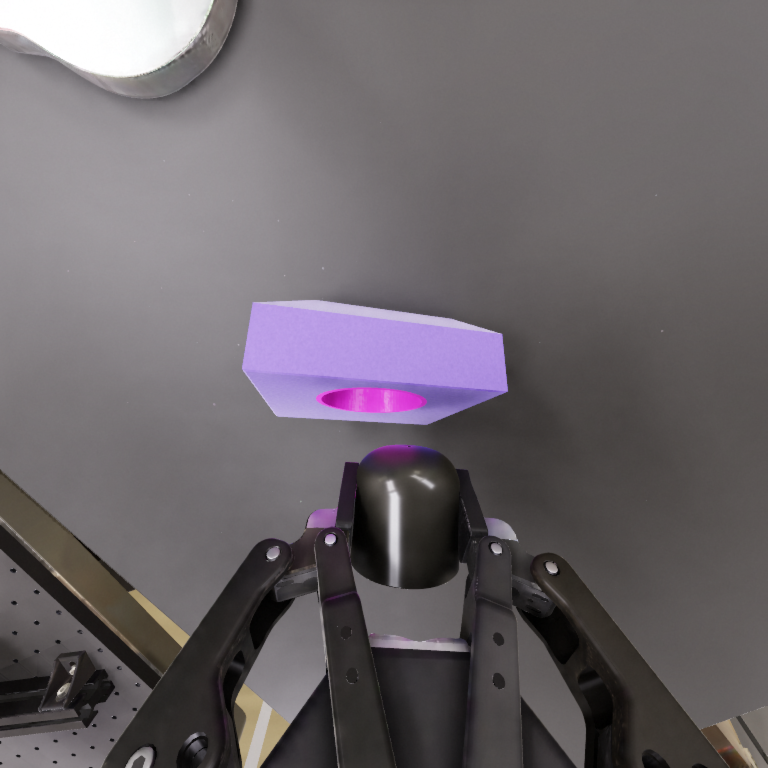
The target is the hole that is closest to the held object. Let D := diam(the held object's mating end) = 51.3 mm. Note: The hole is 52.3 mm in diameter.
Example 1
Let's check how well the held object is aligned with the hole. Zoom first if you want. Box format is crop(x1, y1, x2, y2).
crop(230, 340, 580, 690)
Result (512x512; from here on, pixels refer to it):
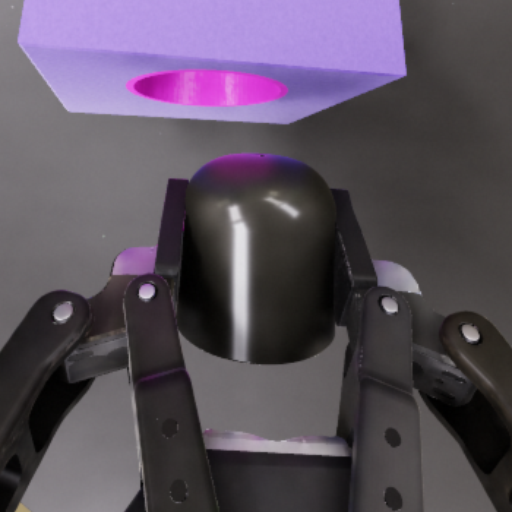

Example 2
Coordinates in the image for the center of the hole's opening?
(207, 91)

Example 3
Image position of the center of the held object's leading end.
(260, 155)

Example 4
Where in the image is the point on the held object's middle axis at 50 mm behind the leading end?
(254, 308)

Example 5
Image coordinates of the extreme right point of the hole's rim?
(280, 92)

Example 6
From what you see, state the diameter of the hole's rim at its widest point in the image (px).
147 px

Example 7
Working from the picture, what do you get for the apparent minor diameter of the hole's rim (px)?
33 px

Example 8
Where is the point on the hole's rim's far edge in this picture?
(210, 105)

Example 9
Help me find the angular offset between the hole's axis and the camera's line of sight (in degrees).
77°

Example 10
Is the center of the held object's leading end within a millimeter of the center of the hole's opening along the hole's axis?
no

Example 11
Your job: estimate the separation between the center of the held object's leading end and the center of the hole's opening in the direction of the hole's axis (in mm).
22.4 mm

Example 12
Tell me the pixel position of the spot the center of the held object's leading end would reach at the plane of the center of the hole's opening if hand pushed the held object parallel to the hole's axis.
(260, 91)

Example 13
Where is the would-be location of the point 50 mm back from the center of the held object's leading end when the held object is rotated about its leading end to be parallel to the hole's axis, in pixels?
(260, 319)

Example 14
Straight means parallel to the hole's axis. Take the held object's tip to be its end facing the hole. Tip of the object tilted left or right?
Right

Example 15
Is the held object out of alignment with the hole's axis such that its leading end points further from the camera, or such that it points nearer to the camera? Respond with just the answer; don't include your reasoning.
nearer

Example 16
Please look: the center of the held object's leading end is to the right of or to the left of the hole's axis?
right

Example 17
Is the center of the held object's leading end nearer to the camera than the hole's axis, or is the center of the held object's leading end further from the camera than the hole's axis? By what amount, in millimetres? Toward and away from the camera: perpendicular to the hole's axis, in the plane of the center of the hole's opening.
Unclear from this view: probably between 7.0 mm nearer and 3.0 mm further. A closer look or another angle would help.
